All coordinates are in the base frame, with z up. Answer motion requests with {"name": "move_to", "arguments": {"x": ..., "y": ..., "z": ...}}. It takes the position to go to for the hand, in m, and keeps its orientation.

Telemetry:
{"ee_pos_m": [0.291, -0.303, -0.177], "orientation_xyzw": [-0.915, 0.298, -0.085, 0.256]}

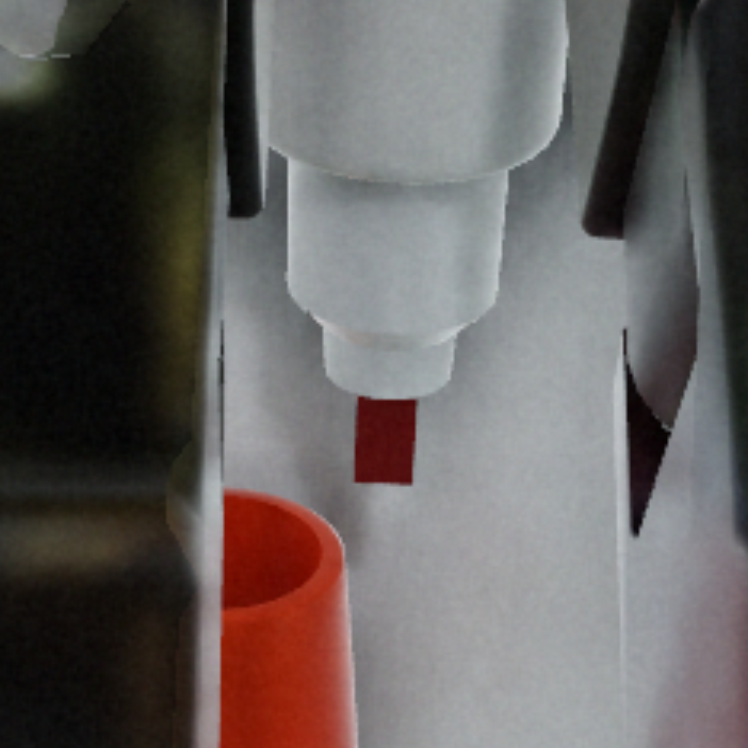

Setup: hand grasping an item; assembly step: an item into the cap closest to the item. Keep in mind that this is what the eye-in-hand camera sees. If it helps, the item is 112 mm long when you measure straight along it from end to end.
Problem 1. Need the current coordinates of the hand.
[0.291, -0.303, -0.177]
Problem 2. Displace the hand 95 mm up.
{"name": "move_to", "arguments": {"x": 0.291, "y": -0.303, "z": -0.082}}
